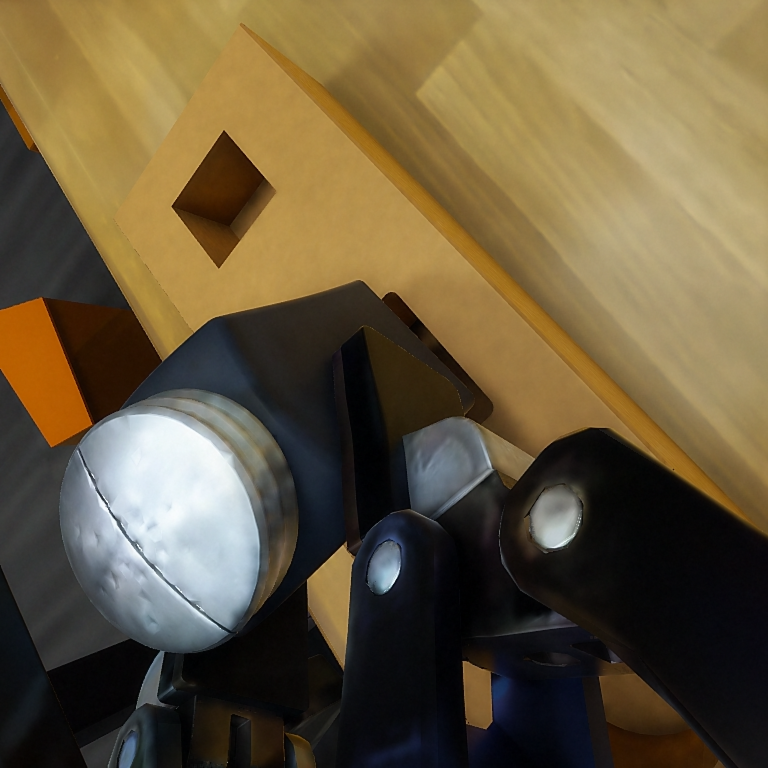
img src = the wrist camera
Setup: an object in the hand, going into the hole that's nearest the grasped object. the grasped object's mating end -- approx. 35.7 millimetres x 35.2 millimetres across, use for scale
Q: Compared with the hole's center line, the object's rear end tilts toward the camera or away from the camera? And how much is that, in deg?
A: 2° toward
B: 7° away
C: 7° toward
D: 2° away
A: C
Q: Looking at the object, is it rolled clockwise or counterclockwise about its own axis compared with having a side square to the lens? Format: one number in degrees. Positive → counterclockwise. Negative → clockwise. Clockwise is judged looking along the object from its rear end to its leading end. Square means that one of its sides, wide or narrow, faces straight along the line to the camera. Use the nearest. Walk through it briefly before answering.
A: Across its leading end, its midline runs from (307, 334) to (422, 453)
Square to the camera, that would run from (318, 324) to (410, 461)
So it's rolled about 11° counterclockwise
Answer: 11
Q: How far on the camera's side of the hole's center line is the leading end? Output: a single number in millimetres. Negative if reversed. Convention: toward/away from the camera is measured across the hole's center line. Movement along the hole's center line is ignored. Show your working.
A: Leading end at (364, 393), hole at (386, 403)
Gap along the axis ≈ 6.9 mm
Pushed straight in, it lands at (380, 393)
Its miss has a component of 5.8 px away from the camera
Scale that way ≈ 3.97 px/mm
Offset = 5.8 / 3.97 = 1.5 mm
Answer: -1.5
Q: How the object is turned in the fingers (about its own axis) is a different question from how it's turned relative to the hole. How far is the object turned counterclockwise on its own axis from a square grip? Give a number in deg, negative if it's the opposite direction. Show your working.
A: Across its leading end, its midline runs from (307, 334) to (422, 453)
Square in the fingers, that would run from (311, 330) to (418, 456)
So it's rolled about 4° counterclockwise
Answer: 4
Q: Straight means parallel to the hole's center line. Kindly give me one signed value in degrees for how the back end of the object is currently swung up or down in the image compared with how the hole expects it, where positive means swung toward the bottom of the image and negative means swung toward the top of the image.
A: +15°
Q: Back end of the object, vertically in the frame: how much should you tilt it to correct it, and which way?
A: 15°, up
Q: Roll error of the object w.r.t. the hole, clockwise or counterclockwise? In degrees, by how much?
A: 1° clockwise
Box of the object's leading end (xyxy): [262, 274, 480, 501]
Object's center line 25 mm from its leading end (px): (311, 428)
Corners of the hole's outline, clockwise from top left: (391, 287), (498, 408), (381, 519), (292, 399)
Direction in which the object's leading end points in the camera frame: [0.35, -0.24, 0.91]
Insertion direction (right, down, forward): [0.47, 0.02, 0.88]
